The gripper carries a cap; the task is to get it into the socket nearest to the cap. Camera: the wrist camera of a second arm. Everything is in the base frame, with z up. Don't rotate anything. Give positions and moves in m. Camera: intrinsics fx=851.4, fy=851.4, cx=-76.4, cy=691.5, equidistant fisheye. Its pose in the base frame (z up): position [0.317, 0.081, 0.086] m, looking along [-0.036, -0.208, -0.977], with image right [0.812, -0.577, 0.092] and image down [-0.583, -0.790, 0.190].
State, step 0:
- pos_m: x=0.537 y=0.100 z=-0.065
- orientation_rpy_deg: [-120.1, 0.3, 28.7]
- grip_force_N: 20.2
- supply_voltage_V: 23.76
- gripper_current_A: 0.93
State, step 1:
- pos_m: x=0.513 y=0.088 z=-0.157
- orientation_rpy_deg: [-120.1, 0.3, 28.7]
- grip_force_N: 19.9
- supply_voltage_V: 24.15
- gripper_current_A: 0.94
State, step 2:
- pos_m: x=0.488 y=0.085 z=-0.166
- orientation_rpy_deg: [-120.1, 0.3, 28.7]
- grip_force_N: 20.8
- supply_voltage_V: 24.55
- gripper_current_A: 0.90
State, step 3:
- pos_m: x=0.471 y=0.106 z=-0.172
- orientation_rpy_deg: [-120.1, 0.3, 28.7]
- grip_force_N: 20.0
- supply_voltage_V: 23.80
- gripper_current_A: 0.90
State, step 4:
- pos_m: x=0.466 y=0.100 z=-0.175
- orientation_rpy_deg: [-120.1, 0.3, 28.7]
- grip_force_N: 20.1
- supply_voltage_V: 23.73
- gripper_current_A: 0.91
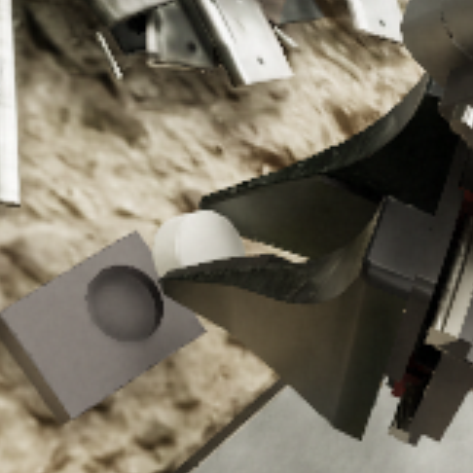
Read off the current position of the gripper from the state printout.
x=0.466 y=0.100 z=-0.175
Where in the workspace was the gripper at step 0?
x=0.537 y=0.100 z=-0.065
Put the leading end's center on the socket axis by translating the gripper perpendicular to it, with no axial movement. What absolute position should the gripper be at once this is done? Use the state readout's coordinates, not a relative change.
x=0.457 y=0.099 z=-0.175
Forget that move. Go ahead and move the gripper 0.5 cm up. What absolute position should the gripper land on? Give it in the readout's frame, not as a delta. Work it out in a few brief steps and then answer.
Now at x=0.466 y=0.100 z=-0.175
Move by x=0.000 y=0.000 z=0.005
x: 0.466 + 0.000 = 0.466
y: 0.100 + 0.000 = 0.100
z: -0.175 + 0.005 = -0.170
Final answer: x=0.466 y=0.100 z=-0.170
